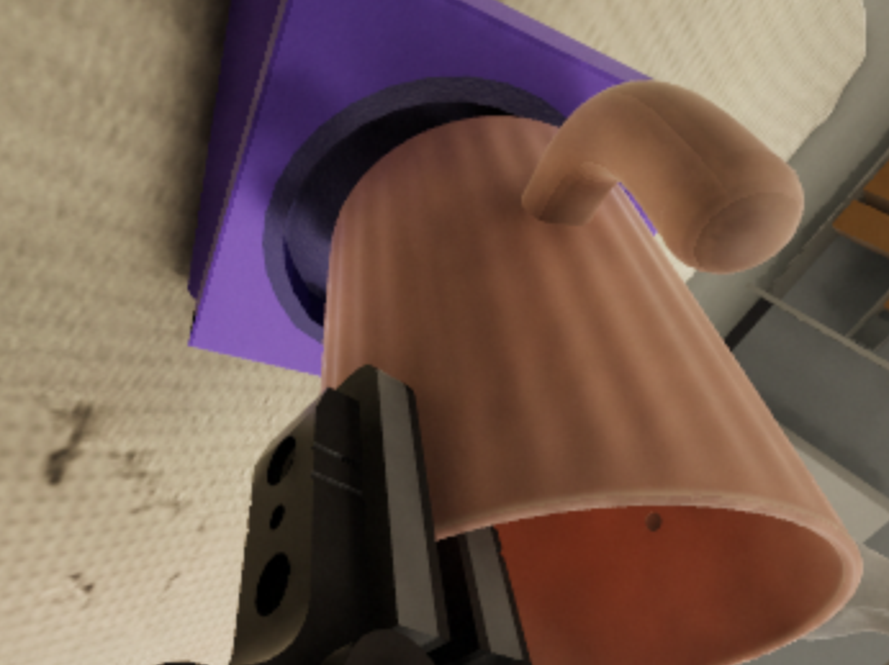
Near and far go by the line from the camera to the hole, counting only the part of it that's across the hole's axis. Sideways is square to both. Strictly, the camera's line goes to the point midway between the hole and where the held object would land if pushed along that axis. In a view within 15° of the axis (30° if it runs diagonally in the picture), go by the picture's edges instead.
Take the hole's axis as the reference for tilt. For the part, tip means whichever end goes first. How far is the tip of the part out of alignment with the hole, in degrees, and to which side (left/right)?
3 degrees, right

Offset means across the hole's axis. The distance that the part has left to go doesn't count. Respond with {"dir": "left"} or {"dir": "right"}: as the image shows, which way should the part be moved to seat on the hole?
{"dir": "left"}
